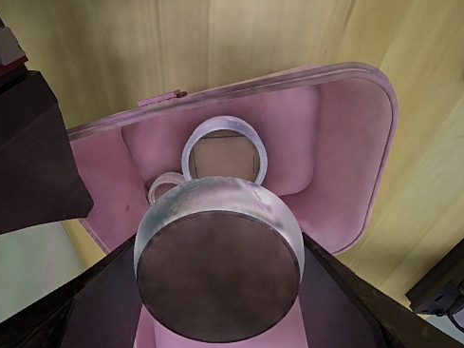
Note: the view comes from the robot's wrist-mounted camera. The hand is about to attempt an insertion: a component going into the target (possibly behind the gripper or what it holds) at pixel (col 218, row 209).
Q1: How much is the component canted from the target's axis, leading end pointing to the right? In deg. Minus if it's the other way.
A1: 0
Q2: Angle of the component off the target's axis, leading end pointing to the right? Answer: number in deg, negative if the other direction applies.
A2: 0
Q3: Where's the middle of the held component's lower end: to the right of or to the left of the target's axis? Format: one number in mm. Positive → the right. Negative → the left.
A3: +1.9
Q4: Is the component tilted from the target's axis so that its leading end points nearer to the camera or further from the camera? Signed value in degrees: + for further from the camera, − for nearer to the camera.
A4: +14
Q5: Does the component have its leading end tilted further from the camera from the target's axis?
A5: Yes
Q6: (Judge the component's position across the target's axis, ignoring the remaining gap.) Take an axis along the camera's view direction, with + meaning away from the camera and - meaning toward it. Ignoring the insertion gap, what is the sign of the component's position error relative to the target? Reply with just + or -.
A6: -
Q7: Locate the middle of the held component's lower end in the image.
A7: (219, 260)
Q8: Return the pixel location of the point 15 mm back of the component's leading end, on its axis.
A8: (218, 282)
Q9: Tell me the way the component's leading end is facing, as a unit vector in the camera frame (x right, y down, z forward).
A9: [0.01, -0.39, 0.92]
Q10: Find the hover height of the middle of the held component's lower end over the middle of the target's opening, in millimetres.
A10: 43.2 mm
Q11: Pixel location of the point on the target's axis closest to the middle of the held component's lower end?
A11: (214, 262)
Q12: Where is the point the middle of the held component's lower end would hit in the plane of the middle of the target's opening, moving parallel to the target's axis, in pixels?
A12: (221, 207)
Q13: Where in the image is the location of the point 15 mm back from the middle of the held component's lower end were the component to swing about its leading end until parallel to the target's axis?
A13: (217, 289)
